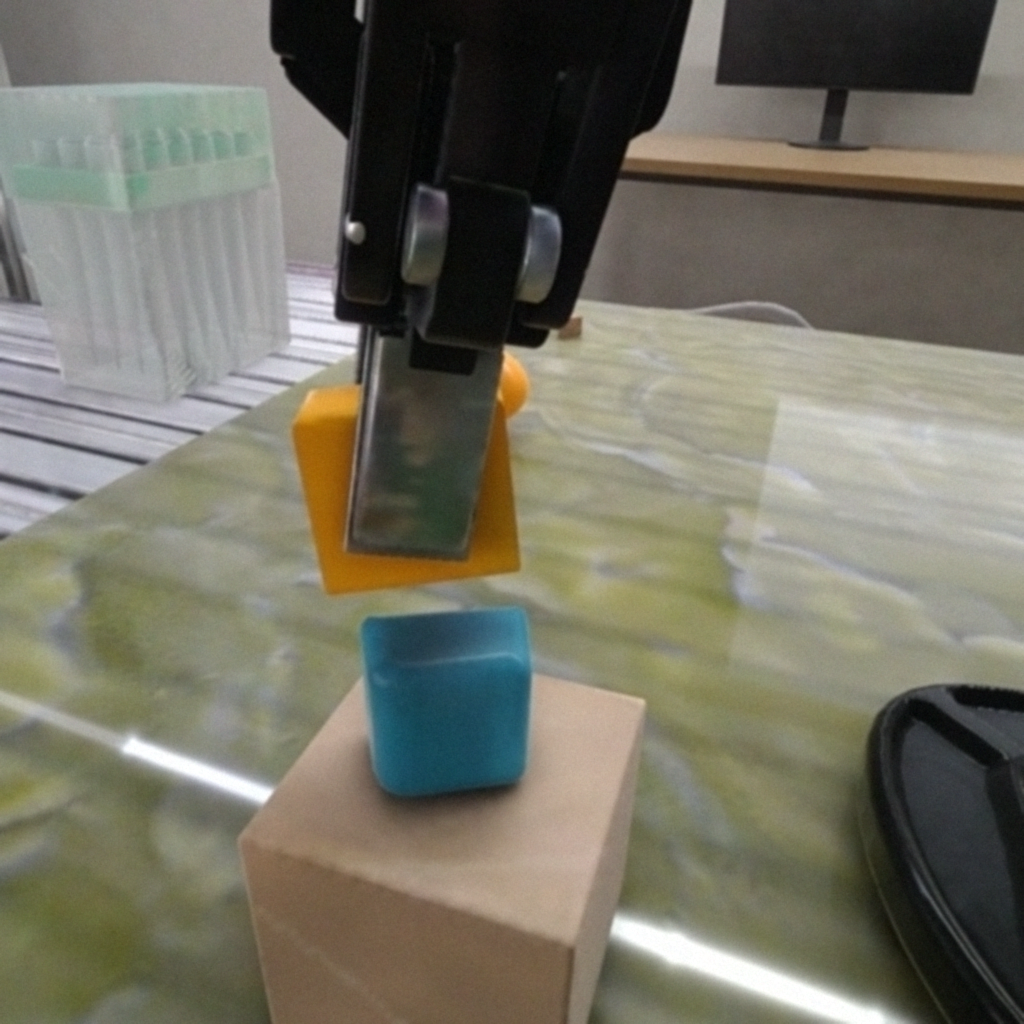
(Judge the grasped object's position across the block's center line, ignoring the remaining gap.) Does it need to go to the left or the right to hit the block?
right
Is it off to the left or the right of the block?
left
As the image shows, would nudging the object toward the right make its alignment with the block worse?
No
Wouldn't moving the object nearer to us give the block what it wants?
Yes
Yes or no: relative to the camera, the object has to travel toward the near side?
Yes
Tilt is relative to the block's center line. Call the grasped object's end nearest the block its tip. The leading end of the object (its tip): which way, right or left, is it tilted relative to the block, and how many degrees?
Right, 7°
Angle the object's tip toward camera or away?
away
